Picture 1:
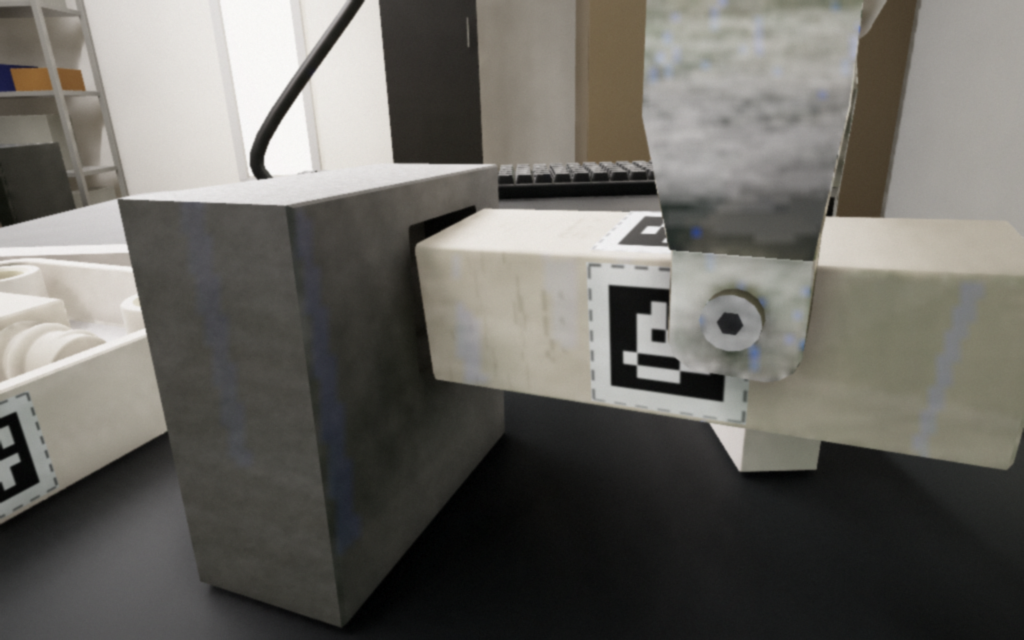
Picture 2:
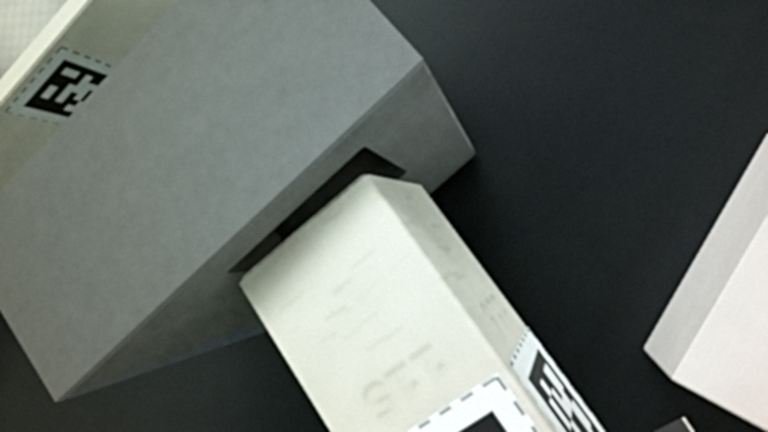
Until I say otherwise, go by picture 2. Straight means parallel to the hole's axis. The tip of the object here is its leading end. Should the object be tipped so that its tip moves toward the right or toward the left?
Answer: Its tip should move toward the left.

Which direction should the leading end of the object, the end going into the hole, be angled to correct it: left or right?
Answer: left

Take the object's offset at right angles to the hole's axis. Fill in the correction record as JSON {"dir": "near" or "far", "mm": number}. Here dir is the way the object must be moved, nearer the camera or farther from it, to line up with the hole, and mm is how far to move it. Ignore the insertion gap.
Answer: {"dir": "near", "mm": 1.1}
